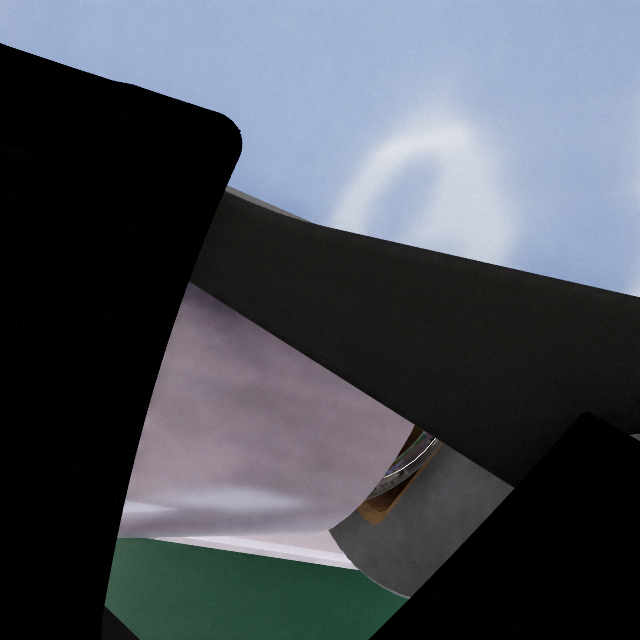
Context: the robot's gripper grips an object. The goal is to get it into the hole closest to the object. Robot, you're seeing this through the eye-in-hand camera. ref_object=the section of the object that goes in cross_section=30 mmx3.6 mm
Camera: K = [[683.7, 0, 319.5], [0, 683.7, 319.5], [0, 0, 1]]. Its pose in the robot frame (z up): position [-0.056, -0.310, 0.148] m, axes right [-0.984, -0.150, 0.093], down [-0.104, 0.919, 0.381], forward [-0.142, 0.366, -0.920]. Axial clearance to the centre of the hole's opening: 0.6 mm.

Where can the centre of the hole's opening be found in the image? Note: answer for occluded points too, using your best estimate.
x=422, y=431
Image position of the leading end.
x=440, y=435
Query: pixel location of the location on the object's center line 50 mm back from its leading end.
x=193, y=400
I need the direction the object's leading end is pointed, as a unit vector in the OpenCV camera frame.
[0.71, 0.20, 0.68]
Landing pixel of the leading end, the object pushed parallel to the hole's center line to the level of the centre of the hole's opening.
x=442, y=435
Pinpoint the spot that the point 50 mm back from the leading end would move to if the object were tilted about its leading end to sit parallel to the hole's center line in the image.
x=210, y=406
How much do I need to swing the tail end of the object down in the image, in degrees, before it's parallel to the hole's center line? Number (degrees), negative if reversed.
0
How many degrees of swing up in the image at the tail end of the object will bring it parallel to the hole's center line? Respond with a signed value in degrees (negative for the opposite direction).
0
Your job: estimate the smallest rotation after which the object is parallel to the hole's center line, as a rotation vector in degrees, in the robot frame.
[0, -4, -2]
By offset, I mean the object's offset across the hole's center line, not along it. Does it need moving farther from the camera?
Yes.
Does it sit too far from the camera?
No.
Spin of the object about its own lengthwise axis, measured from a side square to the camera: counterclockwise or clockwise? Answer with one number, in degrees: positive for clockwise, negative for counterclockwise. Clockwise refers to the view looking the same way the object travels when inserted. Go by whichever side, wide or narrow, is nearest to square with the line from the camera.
33
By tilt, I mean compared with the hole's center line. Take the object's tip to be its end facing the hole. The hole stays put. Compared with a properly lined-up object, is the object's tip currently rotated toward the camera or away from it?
The tip is rotated 4° toward the camera.
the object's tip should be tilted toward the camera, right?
no
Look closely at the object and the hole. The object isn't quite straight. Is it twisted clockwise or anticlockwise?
anticlockwise
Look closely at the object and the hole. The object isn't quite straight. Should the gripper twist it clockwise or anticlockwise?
clockwise
